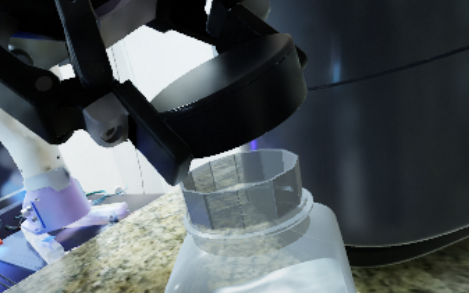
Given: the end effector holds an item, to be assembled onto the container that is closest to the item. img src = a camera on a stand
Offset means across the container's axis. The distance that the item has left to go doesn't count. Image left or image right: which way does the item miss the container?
Image right
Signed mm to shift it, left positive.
2 mm
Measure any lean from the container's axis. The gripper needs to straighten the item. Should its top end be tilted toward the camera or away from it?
away
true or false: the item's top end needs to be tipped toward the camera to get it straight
false
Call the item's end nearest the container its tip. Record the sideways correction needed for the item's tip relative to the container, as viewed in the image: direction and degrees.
Left, 9°
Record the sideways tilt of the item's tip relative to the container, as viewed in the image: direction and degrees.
Right, 9°
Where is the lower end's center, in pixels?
(230, 119)
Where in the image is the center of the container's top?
(234, 169)
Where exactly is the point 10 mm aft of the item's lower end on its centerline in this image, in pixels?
(220, 96)
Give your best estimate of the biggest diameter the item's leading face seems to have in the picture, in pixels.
152
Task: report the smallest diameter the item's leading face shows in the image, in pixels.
49
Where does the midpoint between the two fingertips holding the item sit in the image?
(247, 131)
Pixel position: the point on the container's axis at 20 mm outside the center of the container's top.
(225, 122)
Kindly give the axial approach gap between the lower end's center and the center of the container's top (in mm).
21
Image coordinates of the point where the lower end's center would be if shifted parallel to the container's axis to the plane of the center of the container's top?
(240, 169)
